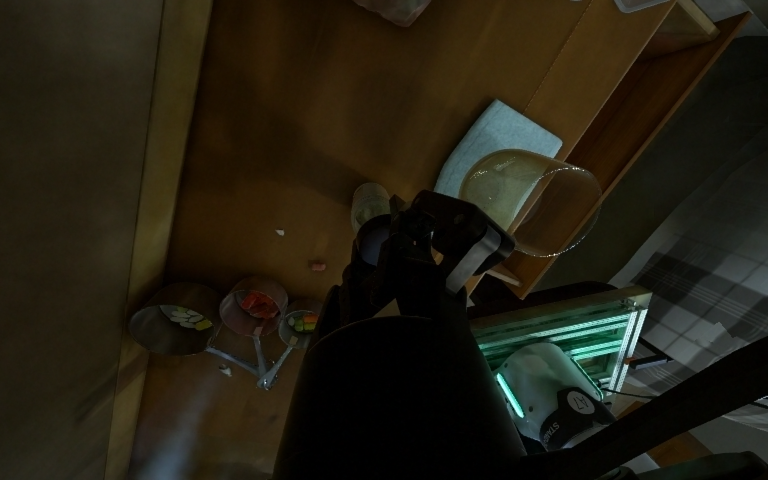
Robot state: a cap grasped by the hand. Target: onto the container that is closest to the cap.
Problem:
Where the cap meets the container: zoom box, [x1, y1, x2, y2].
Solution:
[330, 190, 430, 290]
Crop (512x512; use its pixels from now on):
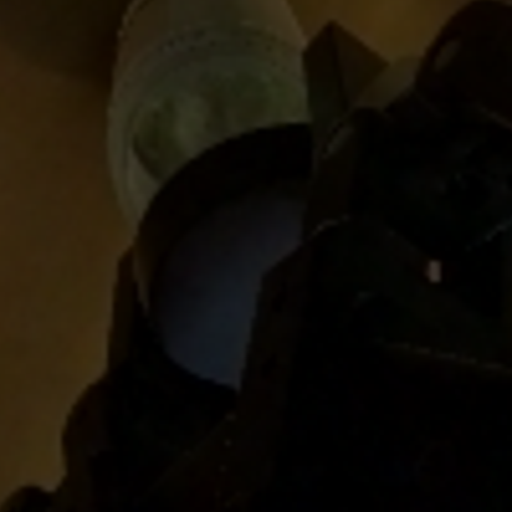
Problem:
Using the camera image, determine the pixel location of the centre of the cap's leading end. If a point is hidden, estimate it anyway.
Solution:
[272, 237]
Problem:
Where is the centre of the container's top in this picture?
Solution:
[232, 172]
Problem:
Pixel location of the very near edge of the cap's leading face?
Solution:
[255, 127]
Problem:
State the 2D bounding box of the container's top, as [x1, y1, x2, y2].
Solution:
[116, 58, 346, 277]
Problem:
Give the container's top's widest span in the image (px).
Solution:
236 px
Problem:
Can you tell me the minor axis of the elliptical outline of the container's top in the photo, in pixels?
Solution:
219 px
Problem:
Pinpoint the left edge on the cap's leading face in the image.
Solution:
[136, 278]
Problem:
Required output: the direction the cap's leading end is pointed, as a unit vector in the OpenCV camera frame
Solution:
[-0.26, -0.66, 0.70]
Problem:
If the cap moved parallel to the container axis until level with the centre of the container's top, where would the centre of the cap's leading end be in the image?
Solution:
[265, 207]
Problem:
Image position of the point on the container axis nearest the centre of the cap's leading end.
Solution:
[238, 200]
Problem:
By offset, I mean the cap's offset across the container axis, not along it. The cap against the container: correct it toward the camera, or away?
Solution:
toward the camera
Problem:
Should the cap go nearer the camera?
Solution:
Yes
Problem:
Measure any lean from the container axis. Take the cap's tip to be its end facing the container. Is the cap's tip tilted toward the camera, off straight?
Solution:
Yes.
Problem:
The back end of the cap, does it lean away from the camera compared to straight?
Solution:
Yes
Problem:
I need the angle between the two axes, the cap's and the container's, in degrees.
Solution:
22 degrees
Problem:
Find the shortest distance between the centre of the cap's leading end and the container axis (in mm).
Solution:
8.3 mm
